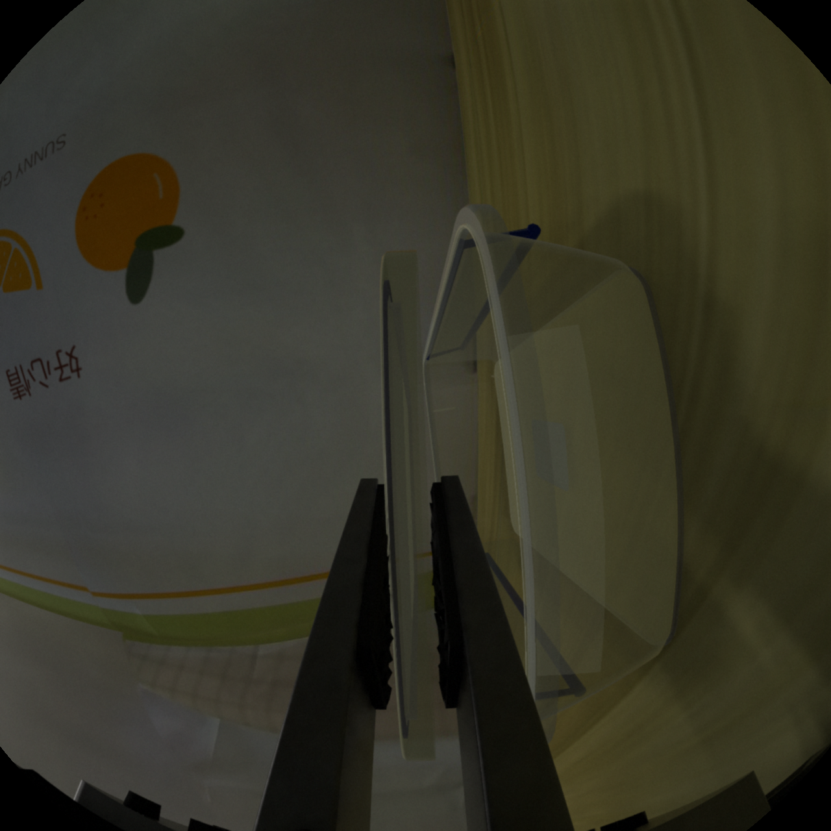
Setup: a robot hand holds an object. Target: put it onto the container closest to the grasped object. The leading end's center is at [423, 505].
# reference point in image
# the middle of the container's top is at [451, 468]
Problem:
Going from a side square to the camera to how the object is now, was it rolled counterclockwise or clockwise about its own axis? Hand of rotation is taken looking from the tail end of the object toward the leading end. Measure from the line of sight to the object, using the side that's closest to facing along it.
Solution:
clockwise

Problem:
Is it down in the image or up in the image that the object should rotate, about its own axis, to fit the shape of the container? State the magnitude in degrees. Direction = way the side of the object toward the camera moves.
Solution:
down, 5°

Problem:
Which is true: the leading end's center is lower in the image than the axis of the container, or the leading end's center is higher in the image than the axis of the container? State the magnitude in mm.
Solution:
lower, 15.2 mm

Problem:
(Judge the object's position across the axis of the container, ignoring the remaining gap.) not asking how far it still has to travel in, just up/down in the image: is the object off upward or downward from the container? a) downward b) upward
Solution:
a

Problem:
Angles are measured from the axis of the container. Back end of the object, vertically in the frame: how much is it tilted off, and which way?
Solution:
5°, up

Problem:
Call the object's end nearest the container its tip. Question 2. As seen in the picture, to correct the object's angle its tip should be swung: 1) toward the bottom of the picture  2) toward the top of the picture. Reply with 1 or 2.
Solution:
2

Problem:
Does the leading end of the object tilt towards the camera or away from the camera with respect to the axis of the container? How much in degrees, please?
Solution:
towards, 1°

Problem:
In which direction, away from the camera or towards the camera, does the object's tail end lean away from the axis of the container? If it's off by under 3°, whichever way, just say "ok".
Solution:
ok

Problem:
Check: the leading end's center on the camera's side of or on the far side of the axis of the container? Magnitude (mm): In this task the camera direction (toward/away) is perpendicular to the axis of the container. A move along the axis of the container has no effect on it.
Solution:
Can't tell exactly from this view: somewhere between 12.0 mm to the camera's side and 3.0 mm to the far side. I'd look again from closer, or from another side.
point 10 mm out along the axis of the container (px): [430, 471]
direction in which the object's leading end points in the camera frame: [1.00, -0.04, 0.00]
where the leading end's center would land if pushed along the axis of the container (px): [455, 500]
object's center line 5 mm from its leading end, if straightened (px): [412, 506]
